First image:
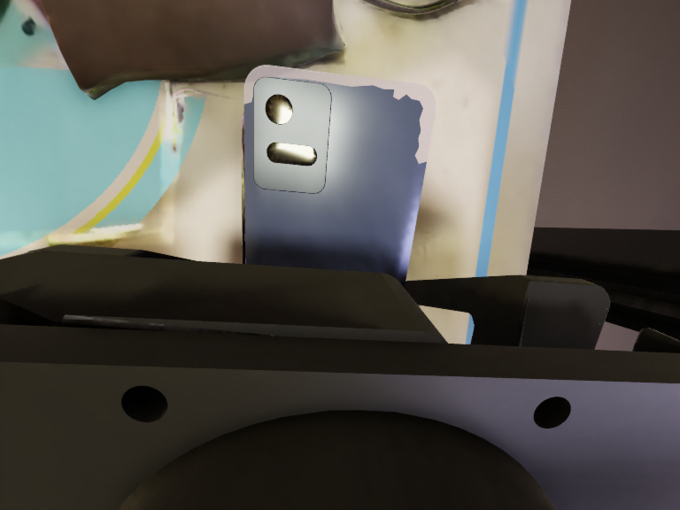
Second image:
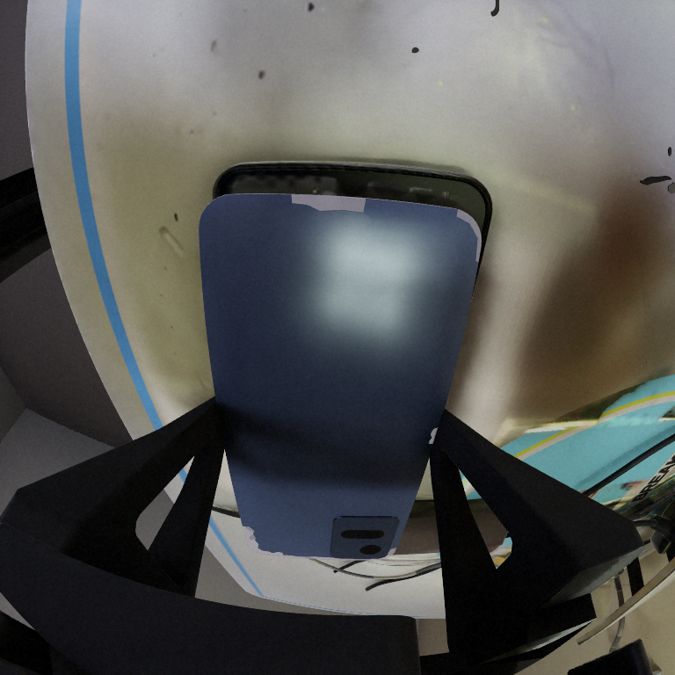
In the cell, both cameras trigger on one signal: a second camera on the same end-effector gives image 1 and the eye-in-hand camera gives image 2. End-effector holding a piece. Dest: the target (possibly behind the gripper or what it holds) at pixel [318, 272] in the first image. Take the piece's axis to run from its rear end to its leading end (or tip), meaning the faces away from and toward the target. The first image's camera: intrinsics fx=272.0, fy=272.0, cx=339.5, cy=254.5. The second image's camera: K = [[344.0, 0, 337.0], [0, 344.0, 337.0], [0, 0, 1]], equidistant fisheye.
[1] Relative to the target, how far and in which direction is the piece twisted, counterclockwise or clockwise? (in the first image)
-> It's twisted 2° clockwise.

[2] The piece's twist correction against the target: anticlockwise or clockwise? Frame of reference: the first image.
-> The twist correction is anticlockwise.

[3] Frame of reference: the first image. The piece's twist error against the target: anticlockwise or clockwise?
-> The twist error is clockwise.

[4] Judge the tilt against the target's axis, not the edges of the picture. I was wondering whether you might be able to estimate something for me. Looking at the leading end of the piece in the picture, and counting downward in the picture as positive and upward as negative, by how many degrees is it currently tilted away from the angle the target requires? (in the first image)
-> -10°

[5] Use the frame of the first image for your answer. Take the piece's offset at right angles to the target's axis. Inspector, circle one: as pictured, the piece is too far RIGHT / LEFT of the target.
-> Right

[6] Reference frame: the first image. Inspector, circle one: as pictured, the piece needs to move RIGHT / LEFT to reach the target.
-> Left

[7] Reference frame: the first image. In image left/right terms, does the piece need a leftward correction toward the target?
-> Yes

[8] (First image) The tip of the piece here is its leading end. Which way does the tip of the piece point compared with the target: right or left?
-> Right

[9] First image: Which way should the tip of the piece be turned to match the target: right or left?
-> Left

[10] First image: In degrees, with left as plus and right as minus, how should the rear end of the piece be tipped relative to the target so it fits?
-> -8°
